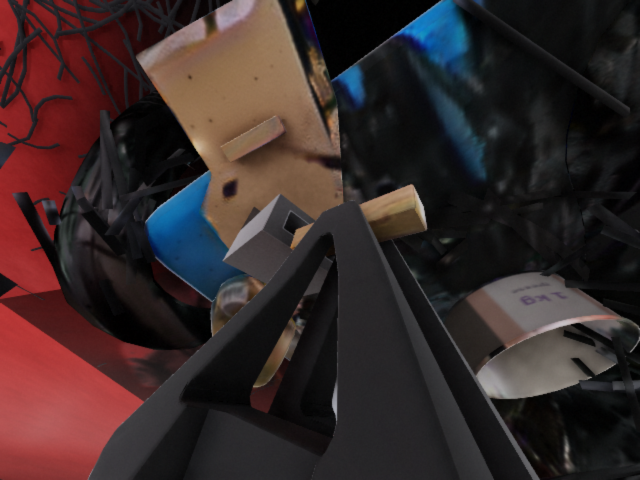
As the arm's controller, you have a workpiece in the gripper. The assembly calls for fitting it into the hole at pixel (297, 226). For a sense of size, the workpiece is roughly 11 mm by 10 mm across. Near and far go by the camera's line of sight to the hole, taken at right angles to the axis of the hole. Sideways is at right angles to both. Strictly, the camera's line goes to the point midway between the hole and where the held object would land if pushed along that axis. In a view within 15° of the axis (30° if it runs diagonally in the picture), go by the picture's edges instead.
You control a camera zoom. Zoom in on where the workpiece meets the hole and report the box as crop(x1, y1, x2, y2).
crop(250, 170, 400, 320)
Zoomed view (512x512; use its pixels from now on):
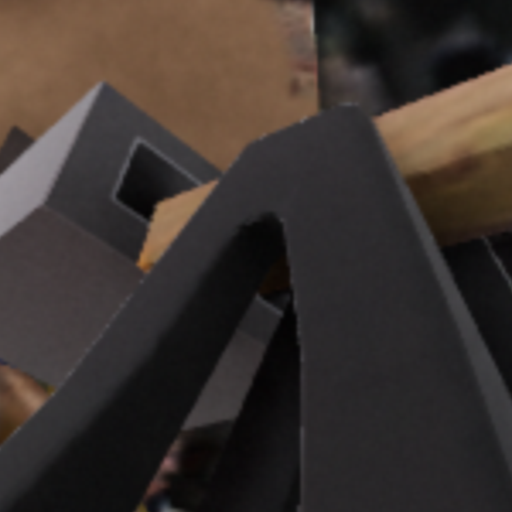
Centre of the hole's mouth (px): (161, 192)
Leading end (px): (175, 257)
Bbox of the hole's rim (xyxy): [114, 140, 202, 245]
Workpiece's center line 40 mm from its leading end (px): (487, 156)
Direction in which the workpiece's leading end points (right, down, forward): [-0.78, 0.25, 0.58]
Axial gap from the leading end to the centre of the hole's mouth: 6 mm
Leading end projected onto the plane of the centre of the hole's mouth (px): (149, 271)
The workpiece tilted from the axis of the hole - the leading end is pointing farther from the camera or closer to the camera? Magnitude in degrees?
Closer, 7°
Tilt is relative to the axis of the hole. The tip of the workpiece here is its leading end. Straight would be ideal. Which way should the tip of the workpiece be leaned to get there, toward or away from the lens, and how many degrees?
Away from the lens, 7°
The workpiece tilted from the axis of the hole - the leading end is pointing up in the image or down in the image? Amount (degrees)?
Up, 8°
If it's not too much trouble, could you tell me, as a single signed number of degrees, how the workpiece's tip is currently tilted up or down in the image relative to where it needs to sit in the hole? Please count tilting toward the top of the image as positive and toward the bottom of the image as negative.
+8°
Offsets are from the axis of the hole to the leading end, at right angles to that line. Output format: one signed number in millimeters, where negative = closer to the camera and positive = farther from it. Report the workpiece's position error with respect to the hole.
-9
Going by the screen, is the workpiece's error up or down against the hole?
The error is down on the screen.
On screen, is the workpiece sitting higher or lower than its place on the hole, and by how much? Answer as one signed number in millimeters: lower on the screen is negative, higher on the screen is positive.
-8 mm
